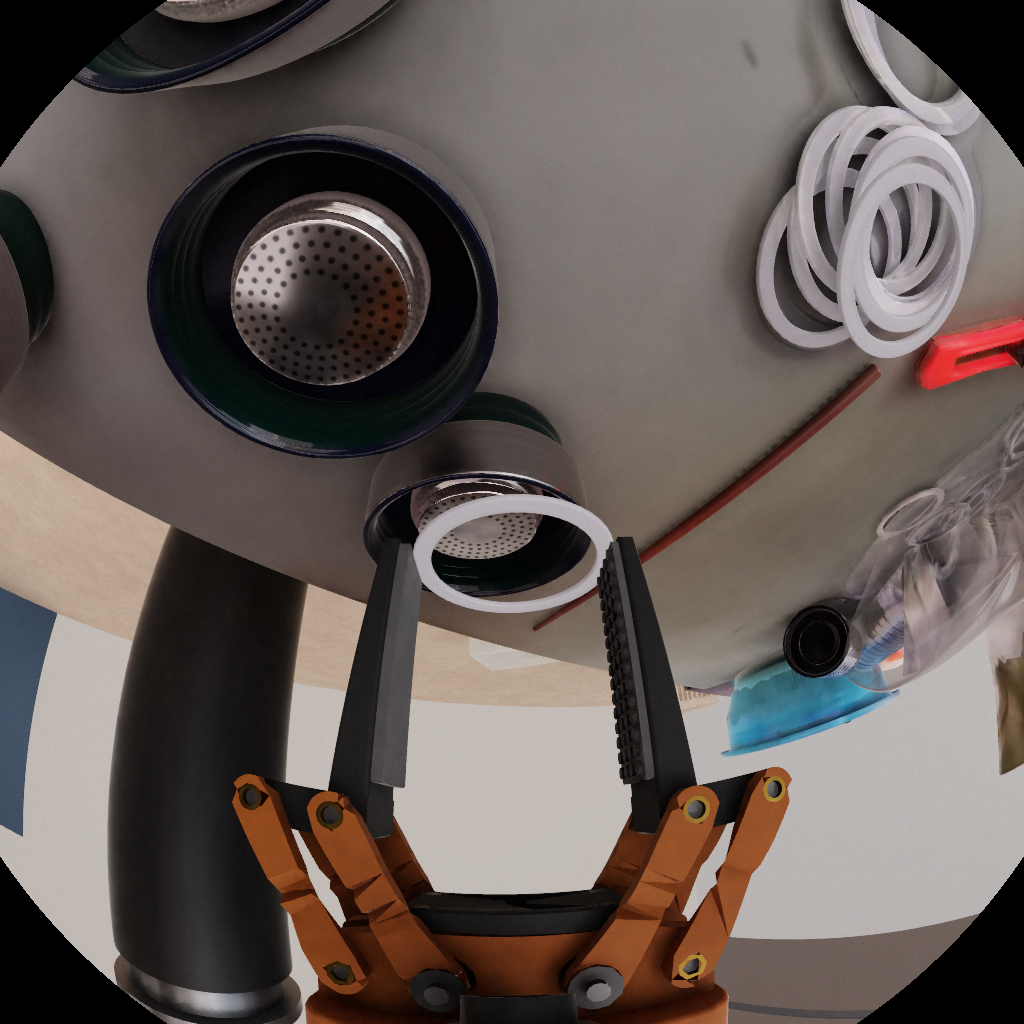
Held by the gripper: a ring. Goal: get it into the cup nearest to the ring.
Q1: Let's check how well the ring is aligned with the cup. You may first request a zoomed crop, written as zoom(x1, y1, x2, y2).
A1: zoom(230, 300, 760, 830)
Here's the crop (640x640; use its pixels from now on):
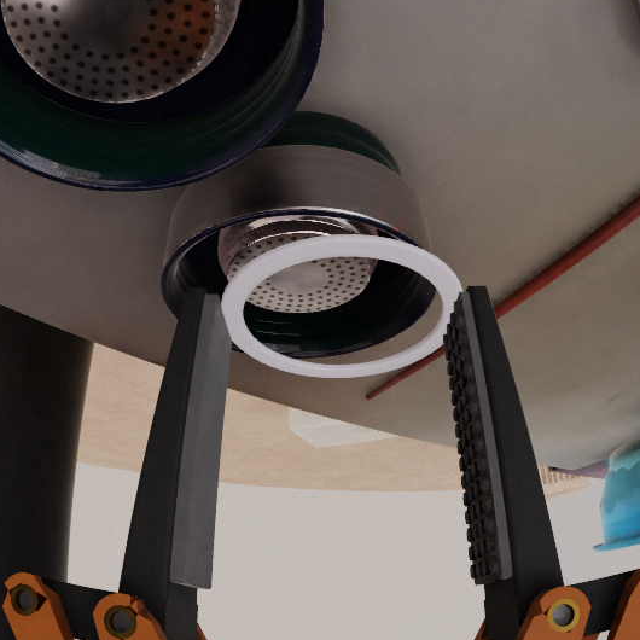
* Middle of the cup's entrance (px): (299,302)
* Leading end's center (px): (343,316)
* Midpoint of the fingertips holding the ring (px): (336,302)
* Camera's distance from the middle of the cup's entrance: 12.6 cm
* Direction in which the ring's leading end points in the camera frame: [-0.03, -0.76, 0.65]
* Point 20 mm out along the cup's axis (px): (300,377)
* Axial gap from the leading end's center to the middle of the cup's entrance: 4.2 mm
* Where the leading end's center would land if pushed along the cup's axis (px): (342,301)
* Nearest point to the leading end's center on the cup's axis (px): (299,317)
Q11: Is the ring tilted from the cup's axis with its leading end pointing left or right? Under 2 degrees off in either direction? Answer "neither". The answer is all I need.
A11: neither
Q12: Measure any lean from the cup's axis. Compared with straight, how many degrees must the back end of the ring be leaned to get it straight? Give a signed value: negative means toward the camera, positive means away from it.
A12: +5°
